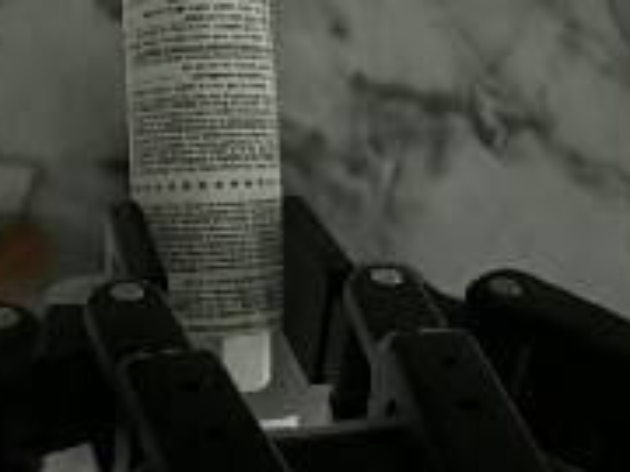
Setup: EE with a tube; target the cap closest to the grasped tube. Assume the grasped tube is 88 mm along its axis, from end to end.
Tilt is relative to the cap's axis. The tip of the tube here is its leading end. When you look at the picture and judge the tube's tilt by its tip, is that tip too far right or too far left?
The tip is too far left.

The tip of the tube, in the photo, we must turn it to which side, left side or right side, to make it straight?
right

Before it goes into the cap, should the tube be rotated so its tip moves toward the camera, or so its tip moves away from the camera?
It should be rotated so its tip moves toward the camera.

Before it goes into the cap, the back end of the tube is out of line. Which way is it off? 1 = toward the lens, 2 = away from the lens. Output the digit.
1
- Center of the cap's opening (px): (221, 421)
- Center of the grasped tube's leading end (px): (211, 383)
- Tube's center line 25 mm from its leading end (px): (209, 256)
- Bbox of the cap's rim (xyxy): [157, 415, 285, 427]
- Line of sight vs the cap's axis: 87 degrees
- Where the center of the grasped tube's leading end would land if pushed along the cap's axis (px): (213, 422)
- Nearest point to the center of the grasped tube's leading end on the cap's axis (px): (219, 382)
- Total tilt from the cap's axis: 13 degrees
